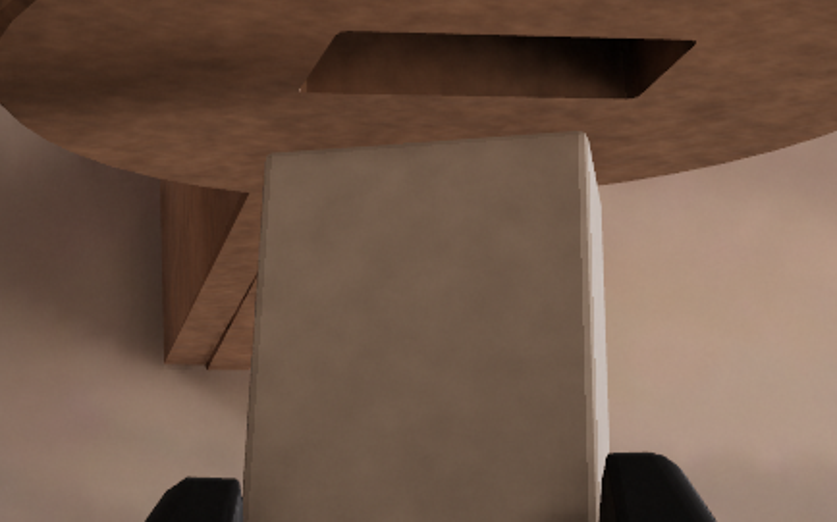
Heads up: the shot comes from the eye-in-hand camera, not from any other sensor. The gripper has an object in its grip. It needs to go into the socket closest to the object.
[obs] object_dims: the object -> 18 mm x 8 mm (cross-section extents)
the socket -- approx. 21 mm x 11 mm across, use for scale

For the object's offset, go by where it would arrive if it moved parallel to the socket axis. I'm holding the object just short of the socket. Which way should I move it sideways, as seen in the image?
Right.
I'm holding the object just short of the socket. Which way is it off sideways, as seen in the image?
Left.
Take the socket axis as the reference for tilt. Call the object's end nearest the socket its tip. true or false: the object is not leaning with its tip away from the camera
false
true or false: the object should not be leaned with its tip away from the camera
true
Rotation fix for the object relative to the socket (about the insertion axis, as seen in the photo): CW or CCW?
CW
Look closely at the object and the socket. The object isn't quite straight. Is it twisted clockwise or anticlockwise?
anticlockwise
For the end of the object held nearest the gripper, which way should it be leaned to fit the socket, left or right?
right
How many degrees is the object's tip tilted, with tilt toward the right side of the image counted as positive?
4°
